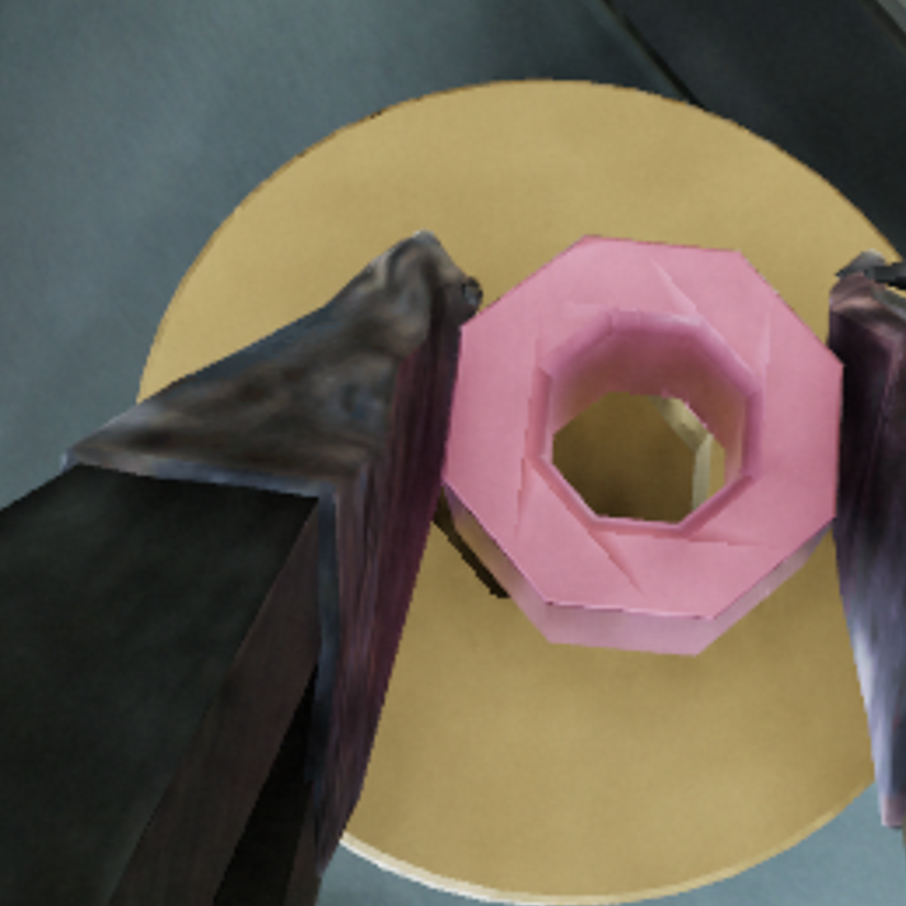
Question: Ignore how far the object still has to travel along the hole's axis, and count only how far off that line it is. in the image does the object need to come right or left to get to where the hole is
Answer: left

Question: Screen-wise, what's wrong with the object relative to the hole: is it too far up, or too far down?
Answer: It's too far down on the screen.

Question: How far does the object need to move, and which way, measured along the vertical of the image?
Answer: 7.4 mm toward the top

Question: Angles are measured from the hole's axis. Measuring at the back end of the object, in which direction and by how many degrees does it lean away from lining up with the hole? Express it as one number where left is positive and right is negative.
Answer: +5°

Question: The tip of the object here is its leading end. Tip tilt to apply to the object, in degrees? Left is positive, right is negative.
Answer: +5°

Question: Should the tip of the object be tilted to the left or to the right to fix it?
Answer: The tip should be tilted to the left.
